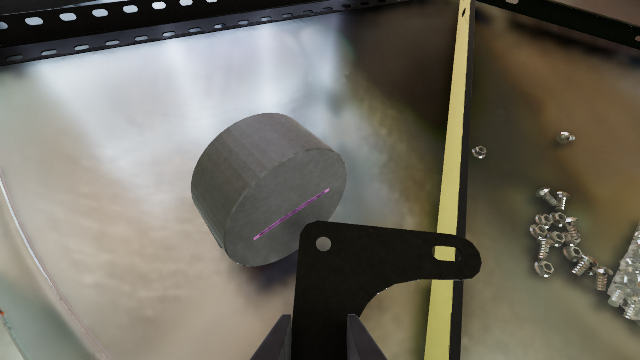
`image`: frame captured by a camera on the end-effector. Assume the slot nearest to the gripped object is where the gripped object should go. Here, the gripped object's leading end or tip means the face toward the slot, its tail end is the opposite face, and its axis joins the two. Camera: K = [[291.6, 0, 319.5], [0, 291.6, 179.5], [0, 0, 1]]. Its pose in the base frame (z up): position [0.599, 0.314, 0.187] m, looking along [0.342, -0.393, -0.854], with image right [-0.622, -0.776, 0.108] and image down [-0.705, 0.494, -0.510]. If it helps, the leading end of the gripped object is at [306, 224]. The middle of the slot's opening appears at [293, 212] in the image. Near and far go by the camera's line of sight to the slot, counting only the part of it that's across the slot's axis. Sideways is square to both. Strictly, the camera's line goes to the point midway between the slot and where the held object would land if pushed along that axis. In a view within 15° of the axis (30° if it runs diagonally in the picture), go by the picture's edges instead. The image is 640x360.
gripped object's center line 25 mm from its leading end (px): [345, 268]
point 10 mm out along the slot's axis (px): [307, 226]
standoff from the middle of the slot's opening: 9.3 mm
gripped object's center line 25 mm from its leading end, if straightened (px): [345, 266]
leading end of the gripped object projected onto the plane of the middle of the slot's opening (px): [293, 211]
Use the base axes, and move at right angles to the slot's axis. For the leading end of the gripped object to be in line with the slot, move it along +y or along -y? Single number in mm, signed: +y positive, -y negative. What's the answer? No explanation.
0.2
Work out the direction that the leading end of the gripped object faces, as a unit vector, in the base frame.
[1.00, 0.03, -0.09]
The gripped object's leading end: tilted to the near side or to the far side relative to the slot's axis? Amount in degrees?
9 degrees to the near side
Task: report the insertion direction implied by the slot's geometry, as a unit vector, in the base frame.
[0.97, 0.00, -0.24]
